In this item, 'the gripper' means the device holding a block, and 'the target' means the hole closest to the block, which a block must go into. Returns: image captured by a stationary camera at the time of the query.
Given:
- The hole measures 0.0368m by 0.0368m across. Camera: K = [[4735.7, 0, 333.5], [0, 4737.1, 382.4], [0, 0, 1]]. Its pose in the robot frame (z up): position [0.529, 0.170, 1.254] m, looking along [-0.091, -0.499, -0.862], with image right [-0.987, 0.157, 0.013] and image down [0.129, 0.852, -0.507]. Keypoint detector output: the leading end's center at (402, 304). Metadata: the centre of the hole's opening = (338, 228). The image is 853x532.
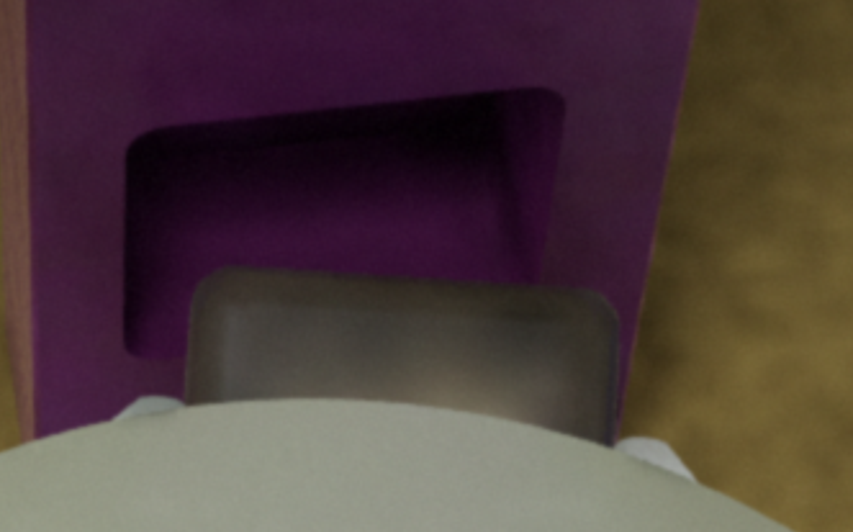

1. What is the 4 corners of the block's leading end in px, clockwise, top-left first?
(200, 256), (618, 284), (588, 349), (204, 324)
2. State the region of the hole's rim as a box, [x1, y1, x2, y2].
[123, 82, 569, 363]
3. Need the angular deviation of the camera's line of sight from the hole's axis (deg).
58°
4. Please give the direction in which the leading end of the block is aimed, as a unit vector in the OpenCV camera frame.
[0.06, -0.99, 0.15]
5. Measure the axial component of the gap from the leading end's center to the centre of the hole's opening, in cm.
0.9 cm
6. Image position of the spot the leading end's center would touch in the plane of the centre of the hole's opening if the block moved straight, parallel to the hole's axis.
(385, 214)
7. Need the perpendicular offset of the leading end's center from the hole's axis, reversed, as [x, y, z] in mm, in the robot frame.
[4.0, 0.0, -1.3]
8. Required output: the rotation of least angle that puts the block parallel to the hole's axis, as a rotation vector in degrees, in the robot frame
[22, 0, 12]
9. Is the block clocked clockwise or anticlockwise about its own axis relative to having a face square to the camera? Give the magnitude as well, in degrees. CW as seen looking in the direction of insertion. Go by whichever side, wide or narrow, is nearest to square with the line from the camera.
Clockwise, 1°
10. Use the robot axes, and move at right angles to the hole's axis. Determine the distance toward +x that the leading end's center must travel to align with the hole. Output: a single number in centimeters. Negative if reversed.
0.4
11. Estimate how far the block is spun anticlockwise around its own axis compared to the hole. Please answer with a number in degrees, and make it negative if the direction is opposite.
3
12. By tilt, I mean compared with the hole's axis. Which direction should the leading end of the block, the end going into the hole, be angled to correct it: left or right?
left
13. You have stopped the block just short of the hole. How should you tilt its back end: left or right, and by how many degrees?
Right, 14°
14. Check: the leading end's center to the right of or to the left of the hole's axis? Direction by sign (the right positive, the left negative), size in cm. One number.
0.4
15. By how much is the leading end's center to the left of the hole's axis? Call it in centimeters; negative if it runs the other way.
-0.4
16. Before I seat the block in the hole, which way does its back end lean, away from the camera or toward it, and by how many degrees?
Away from the camera, by 21 degrees.
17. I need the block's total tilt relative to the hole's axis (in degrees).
25°
